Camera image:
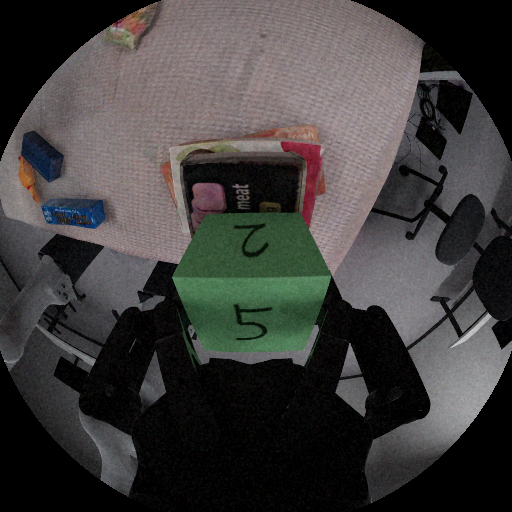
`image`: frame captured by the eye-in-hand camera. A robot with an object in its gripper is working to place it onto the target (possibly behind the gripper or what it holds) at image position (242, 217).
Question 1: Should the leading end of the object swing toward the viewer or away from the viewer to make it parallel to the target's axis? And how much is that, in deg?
4 degrees toward

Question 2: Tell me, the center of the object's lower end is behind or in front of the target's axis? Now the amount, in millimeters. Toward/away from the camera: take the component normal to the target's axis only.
27 mm behind

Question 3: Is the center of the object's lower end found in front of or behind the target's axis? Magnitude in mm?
27 mm behind

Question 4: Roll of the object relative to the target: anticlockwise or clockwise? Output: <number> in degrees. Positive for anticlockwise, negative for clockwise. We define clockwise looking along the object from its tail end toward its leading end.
1

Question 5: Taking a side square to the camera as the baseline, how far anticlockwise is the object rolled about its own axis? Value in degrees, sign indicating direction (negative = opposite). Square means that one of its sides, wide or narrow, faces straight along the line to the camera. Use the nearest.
2
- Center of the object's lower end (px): (253,252)
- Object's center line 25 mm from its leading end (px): (253,272)
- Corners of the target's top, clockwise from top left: (178,171), (307,168), (295,257), (195,257)
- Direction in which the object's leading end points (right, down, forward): [0.00, -0.58, 0.82]
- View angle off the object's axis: 34 degrees
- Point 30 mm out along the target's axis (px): (239,239)
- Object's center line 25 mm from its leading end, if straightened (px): (253,274)
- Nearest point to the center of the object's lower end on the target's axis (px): (242,221)
